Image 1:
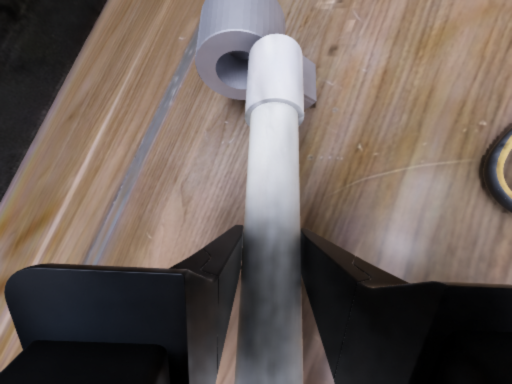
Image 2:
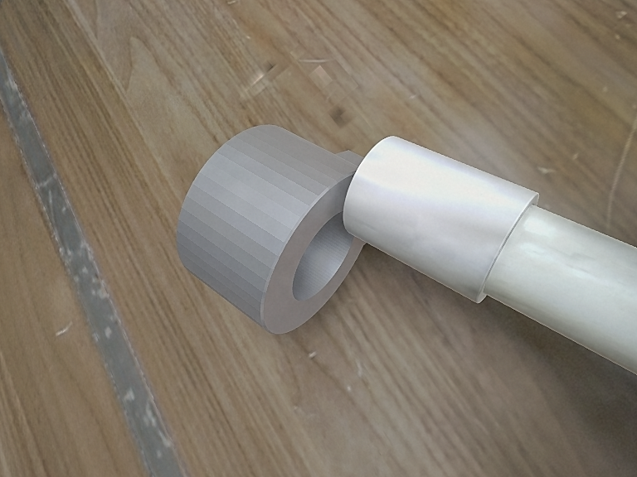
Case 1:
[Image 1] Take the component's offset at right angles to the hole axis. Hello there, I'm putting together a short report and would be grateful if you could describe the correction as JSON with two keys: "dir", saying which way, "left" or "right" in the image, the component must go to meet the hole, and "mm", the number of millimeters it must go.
{"dir": "left", "mm": 22.7}
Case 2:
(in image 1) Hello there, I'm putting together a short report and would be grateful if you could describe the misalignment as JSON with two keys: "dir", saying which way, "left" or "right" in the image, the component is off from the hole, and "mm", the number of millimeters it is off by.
{"dir": "right", "mm": 22.7}
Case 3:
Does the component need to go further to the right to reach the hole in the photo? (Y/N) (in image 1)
N
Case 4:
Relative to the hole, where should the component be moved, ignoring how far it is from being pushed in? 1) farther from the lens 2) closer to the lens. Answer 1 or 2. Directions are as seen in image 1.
1
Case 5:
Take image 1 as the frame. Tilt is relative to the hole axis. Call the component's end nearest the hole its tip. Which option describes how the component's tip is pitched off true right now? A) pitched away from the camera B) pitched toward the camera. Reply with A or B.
A
